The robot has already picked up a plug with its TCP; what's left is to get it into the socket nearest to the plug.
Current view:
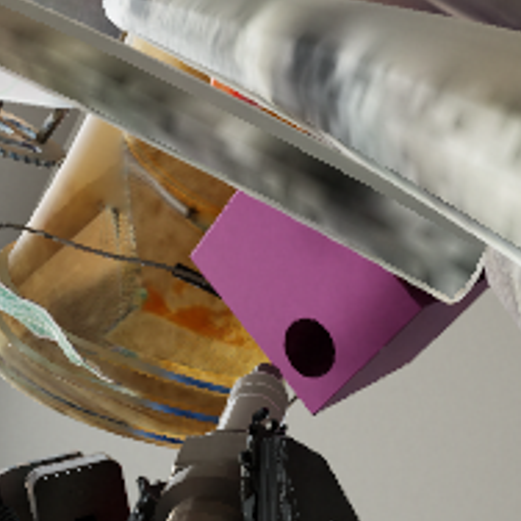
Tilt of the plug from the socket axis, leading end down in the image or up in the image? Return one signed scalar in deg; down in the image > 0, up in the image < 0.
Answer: -22

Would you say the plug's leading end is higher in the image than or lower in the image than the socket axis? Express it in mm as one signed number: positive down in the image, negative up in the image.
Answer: 1.5

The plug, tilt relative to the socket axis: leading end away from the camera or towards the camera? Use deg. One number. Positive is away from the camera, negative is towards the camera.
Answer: 21

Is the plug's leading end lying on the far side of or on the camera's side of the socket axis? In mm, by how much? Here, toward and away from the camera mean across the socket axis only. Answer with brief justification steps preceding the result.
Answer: Leading end at [267, 375], socket at [309, 348]
Gap along the axis ≈ 10.7 mm
Pushed straight in, it lands at [300, 360]
Its miss has a component of 13.1 px away from the camera
Scale that way ≈ 3.99 px/mm
Offset = 13.1 / 3.99 = 3.3 mm
So: 3.3 mm to the far side

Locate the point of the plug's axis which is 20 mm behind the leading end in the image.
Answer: [249, 431]

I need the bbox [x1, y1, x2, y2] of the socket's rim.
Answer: [284, 318, 334, 378]

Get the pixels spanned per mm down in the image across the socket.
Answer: 5.1

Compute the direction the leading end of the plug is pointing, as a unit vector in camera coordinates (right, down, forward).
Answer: [0.23, -0.45, 0.86]

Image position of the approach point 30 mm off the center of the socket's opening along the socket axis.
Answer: [207, 391]

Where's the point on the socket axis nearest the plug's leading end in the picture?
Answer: [276, 362]
